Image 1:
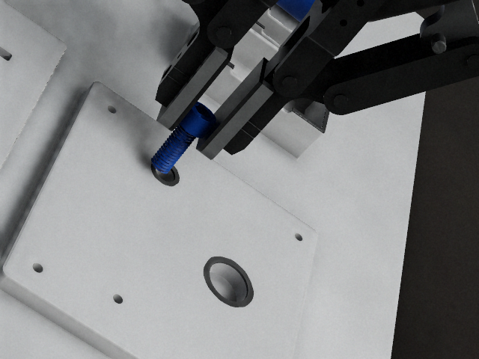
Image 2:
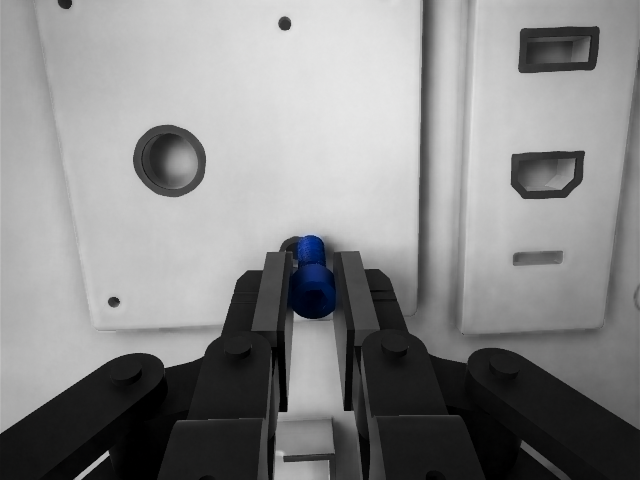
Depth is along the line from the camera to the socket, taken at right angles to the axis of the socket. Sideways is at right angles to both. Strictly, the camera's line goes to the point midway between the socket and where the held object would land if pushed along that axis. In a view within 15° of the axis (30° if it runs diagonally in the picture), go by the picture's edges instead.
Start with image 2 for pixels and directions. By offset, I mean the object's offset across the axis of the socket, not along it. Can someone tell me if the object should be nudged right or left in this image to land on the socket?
It should be nudged left.

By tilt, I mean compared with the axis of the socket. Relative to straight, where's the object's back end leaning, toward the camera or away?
It's leaning away from the camera.

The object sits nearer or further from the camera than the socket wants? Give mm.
Nearer, 5 mm.

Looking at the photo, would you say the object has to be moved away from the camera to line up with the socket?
Yes
